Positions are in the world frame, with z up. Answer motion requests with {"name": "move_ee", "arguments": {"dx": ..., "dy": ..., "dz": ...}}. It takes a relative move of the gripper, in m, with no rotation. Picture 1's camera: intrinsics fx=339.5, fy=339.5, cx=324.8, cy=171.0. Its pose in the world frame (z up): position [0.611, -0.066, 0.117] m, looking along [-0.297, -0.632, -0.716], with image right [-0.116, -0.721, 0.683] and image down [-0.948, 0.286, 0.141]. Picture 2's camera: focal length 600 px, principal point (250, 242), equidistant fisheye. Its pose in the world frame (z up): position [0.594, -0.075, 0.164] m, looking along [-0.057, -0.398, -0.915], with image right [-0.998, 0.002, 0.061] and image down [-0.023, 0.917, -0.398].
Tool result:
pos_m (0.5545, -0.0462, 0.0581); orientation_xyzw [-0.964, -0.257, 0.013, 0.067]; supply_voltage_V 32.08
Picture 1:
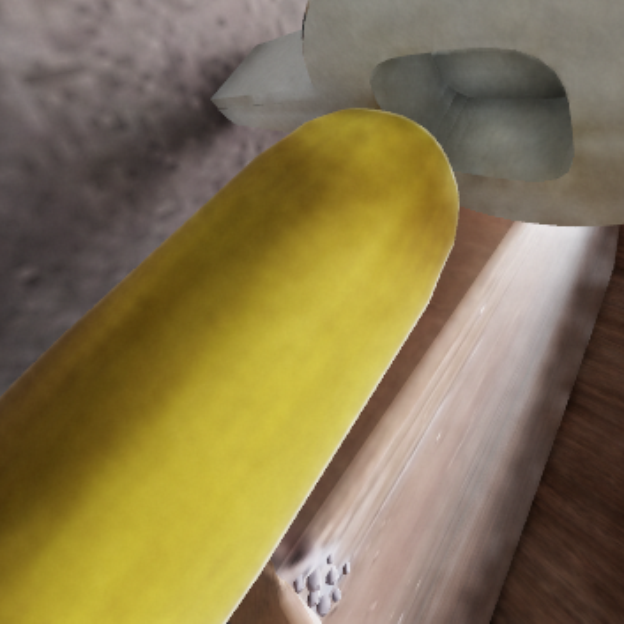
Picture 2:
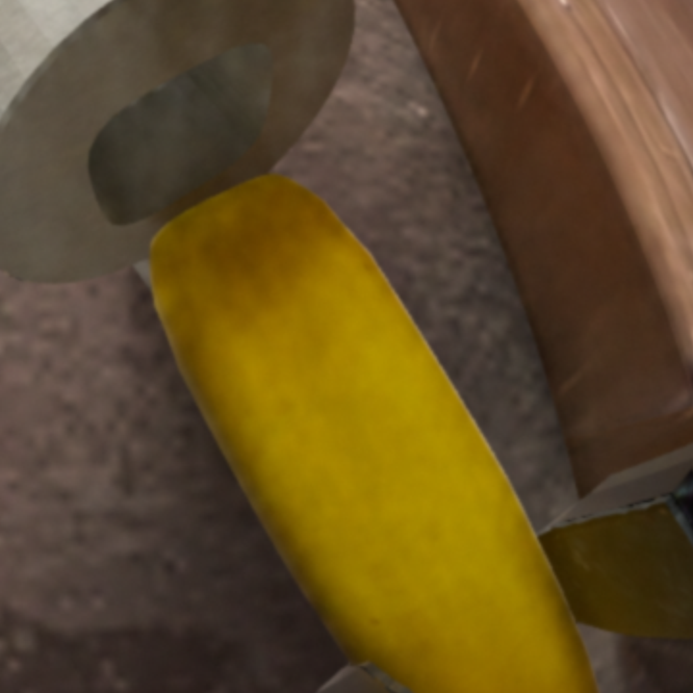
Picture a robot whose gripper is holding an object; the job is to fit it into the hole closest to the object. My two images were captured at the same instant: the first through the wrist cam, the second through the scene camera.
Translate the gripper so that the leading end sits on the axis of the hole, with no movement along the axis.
{"name": "move_ee", "arguments": {"dx": -0.0014, "dy": -0.0011, "dz": 0.0077}}
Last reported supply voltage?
32.08 V
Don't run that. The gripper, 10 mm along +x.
{"name": "move_ee", "arguments": {"dx": 0.0100, "dy": 0.0000, "dz": 0.0000}}
